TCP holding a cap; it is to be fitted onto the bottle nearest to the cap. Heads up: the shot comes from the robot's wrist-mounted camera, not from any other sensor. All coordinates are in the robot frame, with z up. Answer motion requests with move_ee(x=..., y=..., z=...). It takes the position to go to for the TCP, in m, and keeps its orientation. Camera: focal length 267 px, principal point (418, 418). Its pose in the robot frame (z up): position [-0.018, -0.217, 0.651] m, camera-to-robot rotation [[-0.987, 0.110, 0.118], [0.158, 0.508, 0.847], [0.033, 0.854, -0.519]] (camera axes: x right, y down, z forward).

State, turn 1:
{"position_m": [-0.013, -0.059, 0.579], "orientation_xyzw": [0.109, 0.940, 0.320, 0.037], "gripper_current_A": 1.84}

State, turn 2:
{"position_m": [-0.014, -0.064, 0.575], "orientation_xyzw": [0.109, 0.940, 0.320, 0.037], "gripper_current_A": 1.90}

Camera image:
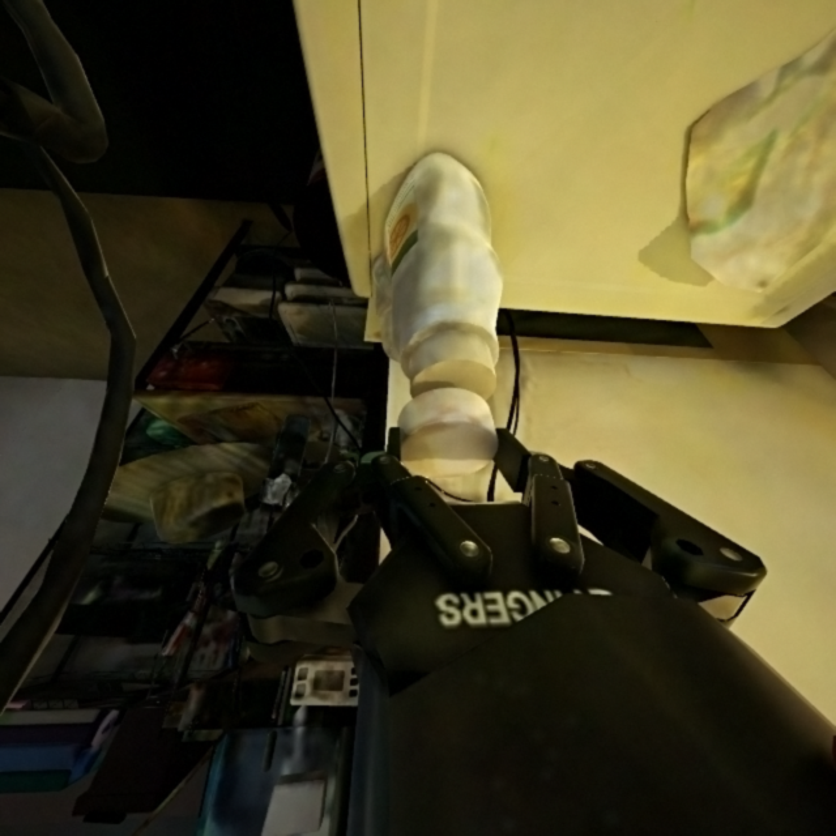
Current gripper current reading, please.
1.90 A
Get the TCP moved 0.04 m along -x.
move_ee(x=-0.054, y=-0.064, z=0.575)
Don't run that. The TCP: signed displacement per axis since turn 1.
[-0.001, -0.005, -0.004]
